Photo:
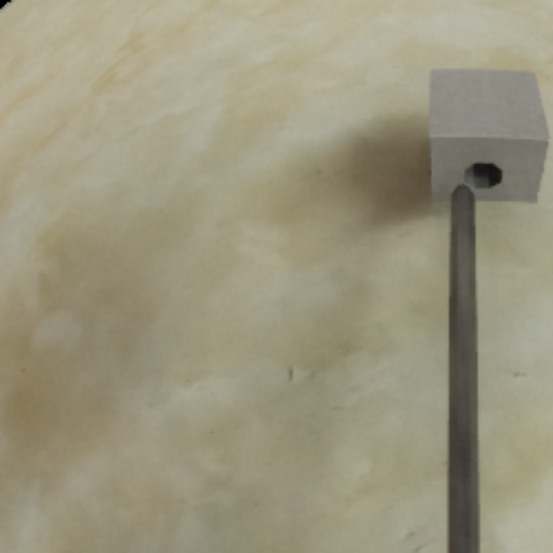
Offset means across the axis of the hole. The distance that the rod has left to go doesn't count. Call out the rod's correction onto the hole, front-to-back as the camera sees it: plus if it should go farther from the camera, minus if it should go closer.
+1.8 mm
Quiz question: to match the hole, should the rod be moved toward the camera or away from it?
Away from it
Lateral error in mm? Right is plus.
-4.6 mm
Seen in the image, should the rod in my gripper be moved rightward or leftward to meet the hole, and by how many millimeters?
Rightward, 4.6 mm
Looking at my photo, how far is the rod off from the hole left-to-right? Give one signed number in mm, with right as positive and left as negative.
-4.6 mm
